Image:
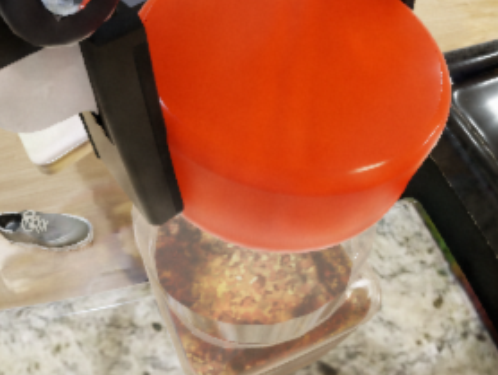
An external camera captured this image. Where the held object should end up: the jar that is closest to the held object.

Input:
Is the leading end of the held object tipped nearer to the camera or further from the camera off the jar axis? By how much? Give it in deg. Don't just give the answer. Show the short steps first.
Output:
Leading end at [279, 117]
20 mm back along its center line: [297, 43]
If it were straight, that would be at [286, 38]
The difference has a component of 3.2 px nearer to the camera
At about 3.69 px/mm, that's 3.2 / 3.69 = 0.9 mm
Its top leans asin(0.9 / 20) = 3° that way, so its leading end points further from the camera
Final answer: further, 3 deg

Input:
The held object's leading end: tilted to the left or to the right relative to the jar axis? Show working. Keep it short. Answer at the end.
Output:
Leading end at [279, 117]
20 mm back along its center line: [297, 43]
If it were straight, that would be at [286, 38]
The difference has a component of 10.4 px to the right
At about 6.0 px/mm, that's 10.4 / 6.0 = 1.7 mm
Its top leans asin(1.7 / 20) = 5° that way, so its leading end points to the left
Final answer: left

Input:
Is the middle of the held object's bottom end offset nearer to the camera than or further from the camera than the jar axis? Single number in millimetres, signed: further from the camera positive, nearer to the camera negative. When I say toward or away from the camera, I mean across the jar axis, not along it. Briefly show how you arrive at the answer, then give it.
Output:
Leading end at [279, 117], jar at [254, 202]
Gap along the axis ≈ 11.3 mm
Pushed straight on, it lands at [276, 150]
Its miss has a component of 53.2 px further from the camera
Scale that way ≈ 3.93 px/mm
Offset = 53.2 / 3.93 = 13.5 mm
Final answer: 13.5
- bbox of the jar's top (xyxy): [130, 109, 375, 325]
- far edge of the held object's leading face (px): [284, 28]
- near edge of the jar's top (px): [243, 325]
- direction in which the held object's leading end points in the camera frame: [-0.12, 0.66, 0.75]
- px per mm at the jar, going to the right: 4.9
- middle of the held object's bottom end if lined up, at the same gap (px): [255, 172]
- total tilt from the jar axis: 6 deg
